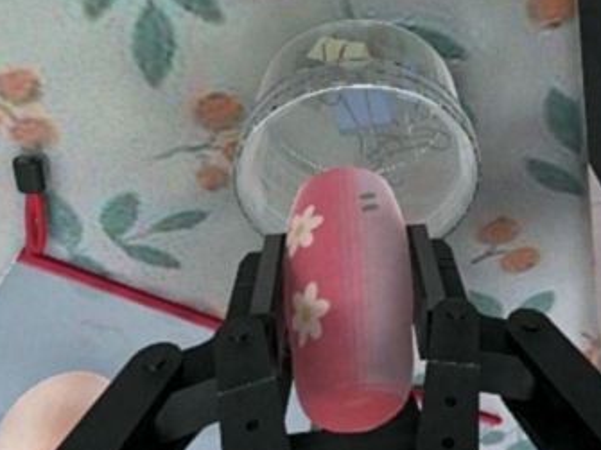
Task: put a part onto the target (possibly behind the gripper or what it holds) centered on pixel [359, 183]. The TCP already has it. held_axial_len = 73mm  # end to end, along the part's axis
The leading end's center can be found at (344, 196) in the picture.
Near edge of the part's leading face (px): (344, 166)
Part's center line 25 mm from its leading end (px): (347, 259)
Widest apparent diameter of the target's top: 249 px
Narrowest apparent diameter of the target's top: 188 px
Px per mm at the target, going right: 2.6
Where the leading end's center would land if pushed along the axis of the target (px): (344, 172)
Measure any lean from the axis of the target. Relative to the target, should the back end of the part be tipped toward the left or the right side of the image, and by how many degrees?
Toward the left side, 4 degrees
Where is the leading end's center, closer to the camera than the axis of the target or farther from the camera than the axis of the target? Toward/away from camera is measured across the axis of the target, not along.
Closer
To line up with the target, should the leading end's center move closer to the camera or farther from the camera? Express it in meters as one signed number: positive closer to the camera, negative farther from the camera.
-0.0056
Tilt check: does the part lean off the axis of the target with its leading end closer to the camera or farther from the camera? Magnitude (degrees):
11° closer
